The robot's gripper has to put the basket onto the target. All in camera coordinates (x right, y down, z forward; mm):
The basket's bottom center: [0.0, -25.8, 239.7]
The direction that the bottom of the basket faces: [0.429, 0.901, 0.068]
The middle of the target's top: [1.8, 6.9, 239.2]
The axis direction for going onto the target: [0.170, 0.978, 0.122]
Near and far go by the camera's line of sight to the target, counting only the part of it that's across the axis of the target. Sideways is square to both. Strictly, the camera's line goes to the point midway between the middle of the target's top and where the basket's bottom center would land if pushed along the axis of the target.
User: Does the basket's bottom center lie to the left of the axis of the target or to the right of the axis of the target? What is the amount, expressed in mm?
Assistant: Right, 4 mm

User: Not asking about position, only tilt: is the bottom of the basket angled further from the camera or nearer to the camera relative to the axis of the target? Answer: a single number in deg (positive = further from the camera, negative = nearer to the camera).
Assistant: -3

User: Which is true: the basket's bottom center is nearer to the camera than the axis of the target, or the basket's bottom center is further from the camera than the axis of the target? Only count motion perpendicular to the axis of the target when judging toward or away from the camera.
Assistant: Further

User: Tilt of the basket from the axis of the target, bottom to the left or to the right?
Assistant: Right
